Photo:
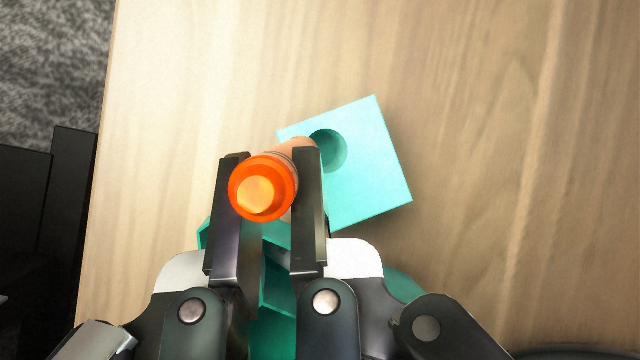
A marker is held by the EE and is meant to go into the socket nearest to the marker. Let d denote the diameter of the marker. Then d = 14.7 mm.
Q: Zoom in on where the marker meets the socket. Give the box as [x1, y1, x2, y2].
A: [200, 70, 360, 230]
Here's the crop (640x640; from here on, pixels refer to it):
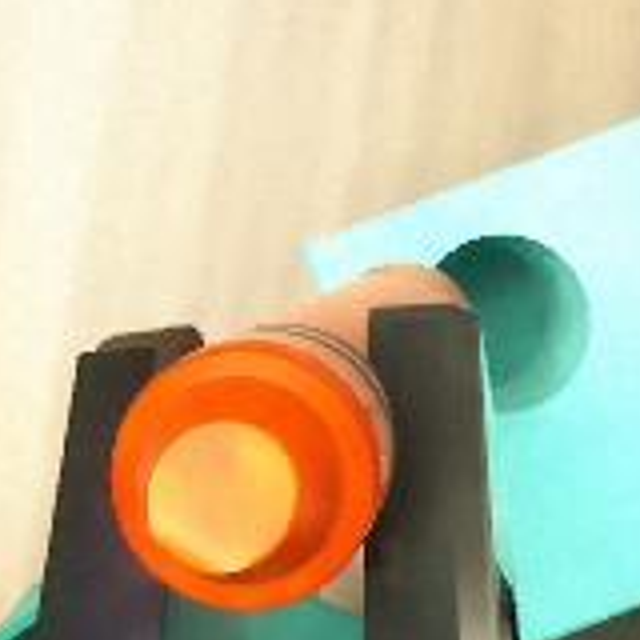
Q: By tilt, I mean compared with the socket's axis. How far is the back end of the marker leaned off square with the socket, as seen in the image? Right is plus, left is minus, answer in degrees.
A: -8.0°
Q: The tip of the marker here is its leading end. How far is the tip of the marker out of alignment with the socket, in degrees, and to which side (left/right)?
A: 8.0 degrees, right
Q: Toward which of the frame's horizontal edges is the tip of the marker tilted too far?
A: Toward the top edge
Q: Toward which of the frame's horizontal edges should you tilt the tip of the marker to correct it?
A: Toward the bottom edge
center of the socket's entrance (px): (502, 324)
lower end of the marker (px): (405, 330)
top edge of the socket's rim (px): (502, 233)
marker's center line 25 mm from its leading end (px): (383, 349)
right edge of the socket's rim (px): (591, 324)
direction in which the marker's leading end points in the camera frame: [0.05, -0.12, 0.99]
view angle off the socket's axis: 6.3°
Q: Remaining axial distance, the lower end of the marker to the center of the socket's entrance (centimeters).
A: Hard to tell when looking along the axis: roughly 0 to 1.5 cm. A look from the side would settle it.
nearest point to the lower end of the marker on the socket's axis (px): (506, 325)
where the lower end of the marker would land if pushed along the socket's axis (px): (403, 328)
